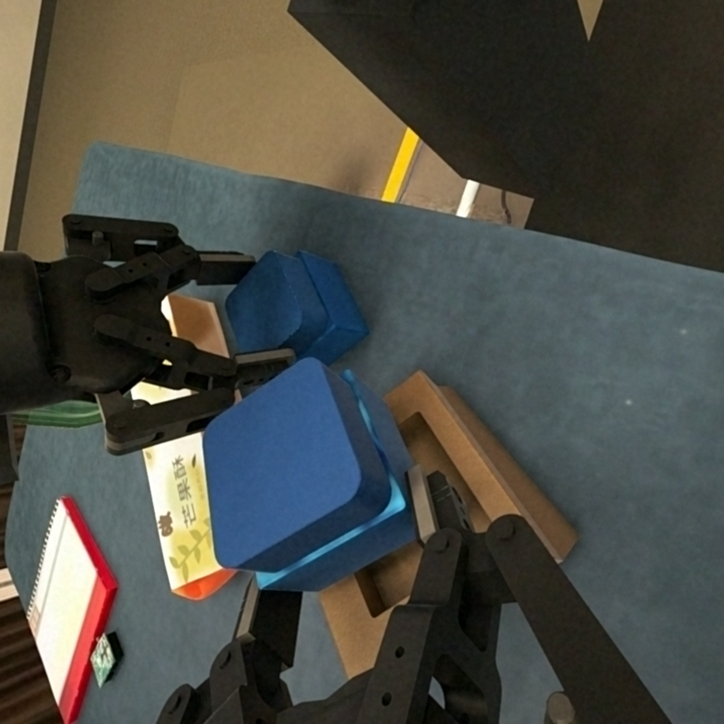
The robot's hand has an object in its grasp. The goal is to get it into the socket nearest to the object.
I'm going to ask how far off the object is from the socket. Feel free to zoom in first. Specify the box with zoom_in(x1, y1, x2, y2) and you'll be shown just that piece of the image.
zoom_in(170, 304, 590, 724)
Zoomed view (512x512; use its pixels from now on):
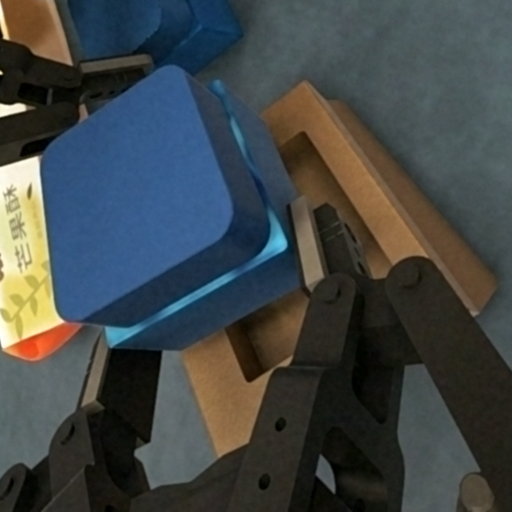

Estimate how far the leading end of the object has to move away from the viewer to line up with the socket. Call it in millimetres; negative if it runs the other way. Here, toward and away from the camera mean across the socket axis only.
-17.3

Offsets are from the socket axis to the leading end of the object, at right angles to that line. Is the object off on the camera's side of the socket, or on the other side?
the other side

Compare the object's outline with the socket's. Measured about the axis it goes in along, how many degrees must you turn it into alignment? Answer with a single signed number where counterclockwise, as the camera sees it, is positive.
+5 degrees

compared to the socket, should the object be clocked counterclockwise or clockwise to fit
counterclockwise

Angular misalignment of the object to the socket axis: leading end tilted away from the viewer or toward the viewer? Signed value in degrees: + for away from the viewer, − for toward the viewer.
0

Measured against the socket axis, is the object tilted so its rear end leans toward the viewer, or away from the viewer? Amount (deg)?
0°

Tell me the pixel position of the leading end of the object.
(223, 226)

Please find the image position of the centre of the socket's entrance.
(277, 247)

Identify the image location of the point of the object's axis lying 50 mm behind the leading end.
(142, 191)

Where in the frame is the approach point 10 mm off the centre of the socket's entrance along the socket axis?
(266, 244)

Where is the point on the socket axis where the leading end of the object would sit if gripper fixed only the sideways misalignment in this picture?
(262, 243)

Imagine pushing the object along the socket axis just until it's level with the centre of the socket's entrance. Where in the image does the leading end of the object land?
(239, 232)

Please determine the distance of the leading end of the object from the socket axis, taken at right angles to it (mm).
17.4 mm
